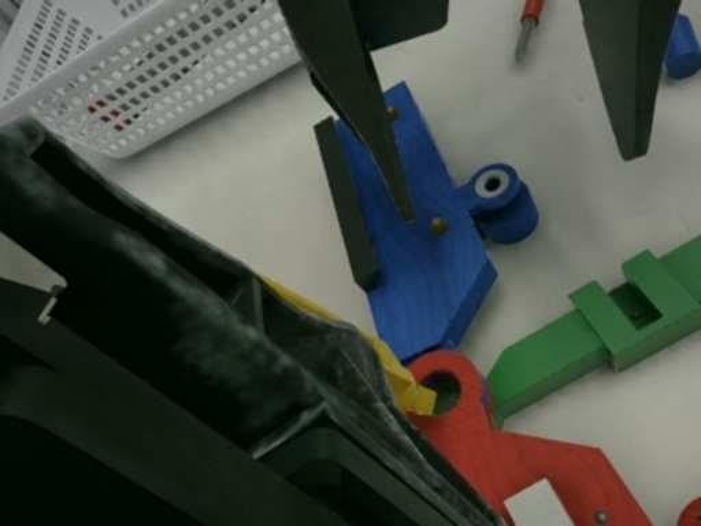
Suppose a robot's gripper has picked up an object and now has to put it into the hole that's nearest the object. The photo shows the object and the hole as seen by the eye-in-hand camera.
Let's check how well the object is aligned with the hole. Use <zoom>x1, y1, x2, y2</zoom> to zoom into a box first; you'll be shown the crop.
<zoom>350, 310, 500, 460</zoom>
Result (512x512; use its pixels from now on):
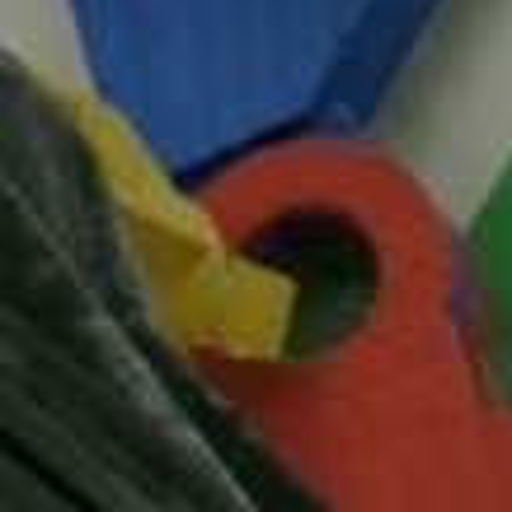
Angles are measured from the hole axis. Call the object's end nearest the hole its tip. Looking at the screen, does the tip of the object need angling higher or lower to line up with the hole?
Lower
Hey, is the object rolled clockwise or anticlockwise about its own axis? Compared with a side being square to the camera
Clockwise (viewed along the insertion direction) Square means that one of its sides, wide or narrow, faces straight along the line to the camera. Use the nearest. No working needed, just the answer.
anticlockwise
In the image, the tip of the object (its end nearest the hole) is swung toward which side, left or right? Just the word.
right
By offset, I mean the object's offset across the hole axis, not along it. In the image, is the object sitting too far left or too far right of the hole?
Left
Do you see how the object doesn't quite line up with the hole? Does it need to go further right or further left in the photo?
It needs to go further right.
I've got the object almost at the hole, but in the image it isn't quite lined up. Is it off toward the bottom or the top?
bottom
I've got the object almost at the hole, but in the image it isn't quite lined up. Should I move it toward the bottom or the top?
top
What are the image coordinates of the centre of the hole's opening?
(299, 279)
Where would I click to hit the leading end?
(239, 316)
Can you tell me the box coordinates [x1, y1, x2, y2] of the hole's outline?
[223, 201, 378, 359]
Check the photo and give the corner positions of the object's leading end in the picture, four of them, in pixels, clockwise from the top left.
(196, 272), (300, 295), (283, 362), (179, 337)
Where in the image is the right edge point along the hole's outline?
(378, 263)
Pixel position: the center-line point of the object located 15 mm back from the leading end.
(171, 286)
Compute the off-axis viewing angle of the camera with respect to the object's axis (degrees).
30.6°
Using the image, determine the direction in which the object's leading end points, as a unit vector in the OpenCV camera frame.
[0.56, 0.38, 0.73]
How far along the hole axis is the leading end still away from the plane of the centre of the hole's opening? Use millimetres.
10.3 mm
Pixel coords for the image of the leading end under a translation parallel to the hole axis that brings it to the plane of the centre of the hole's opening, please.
(274, 346)
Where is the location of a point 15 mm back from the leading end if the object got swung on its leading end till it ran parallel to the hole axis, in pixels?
(183, 270)
